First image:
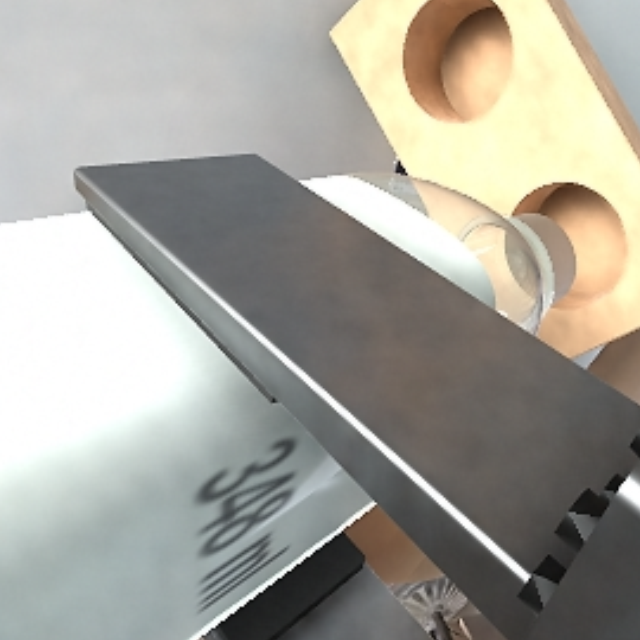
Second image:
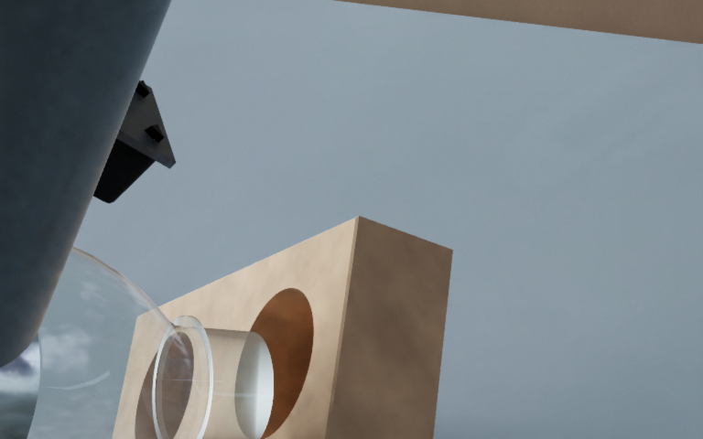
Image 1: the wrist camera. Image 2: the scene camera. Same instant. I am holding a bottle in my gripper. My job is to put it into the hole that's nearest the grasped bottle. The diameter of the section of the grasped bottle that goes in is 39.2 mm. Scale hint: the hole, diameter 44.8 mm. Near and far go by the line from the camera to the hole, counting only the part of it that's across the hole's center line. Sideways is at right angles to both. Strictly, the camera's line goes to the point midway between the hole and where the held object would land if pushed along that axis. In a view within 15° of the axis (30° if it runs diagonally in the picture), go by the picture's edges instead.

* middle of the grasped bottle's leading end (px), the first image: [534, 260]
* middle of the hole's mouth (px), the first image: [562, 247]
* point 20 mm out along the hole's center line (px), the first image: [542, 256]
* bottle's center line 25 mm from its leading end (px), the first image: [491, 278]
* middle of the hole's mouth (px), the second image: [272, 363]
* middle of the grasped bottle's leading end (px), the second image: [247, 389]
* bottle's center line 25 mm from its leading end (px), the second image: [164, 386]
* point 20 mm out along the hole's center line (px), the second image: [210, 345]
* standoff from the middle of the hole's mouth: 6.0 mm
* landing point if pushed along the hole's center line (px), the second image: [265, 394]
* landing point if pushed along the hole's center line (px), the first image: [540, 257]

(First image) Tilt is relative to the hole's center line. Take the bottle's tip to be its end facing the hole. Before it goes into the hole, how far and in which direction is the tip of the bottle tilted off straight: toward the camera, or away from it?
11° toward the camera

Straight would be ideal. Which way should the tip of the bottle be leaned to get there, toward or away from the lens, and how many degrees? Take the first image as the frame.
Away from the lens, 11°

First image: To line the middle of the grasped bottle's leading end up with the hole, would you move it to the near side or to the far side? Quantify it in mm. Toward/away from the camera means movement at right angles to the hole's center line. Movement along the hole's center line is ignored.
near side, 9.2 mm

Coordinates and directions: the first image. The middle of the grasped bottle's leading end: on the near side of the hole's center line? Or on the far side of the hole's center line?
far side
